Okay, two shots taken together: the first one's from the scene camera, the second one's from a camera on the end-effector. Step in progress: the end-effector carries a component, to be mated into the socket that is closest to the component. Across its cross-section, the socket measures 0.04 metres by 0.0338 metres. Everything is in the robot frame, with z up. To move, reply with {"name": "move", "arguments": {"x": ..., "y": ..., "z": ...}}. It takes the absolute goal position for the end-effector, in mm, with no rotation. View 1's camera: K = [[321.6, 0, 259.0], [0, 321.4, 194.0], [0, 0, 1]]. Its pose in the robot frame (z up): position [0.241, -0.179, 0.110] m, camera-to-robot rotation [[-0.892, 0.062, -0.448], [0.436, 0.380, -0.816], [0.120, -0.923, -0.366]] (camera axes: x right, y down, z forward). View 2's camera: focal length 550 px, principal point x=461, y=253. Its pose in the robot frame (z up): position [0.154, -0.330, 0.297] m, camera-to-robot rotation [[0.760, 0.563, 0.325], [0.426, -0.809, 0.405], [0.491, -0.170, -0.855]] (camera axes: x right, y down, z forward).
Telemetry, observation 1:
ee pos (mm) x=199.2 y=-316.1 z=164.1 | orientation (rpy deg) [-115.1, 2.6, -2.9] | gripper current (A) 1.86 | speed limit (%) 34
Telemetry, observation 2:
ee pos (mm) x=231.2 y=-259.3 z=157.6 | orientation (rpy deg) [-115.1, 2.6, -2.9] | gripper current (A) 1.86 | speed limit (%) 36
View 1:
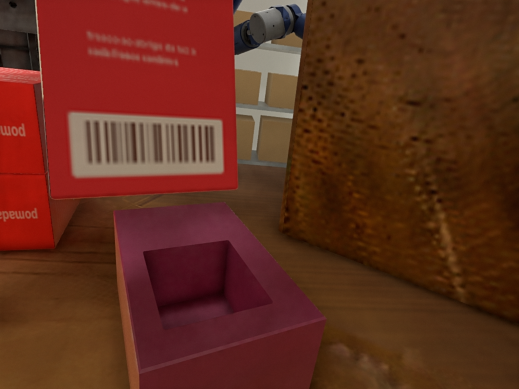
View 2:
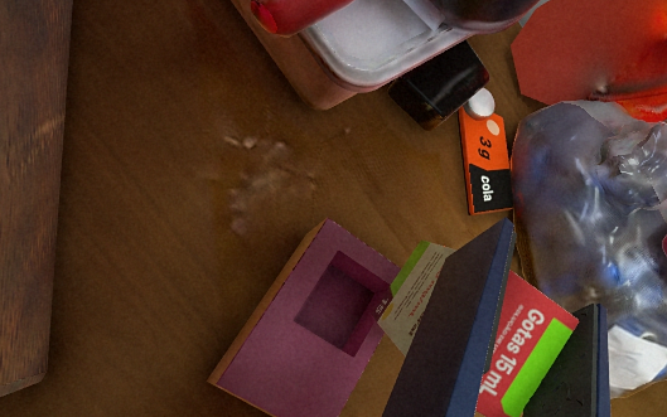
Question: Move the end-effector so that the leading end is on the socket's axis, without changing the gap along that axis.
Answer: {"name": "move", "arguments": {"x": 210.4, "y": -271.7, "z": 157.6}}
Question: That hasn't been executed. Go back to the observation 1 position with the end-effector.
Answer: {"name": "move", "arguments": {"x": 199.2, "y": -316.1, "z": 164.1}}
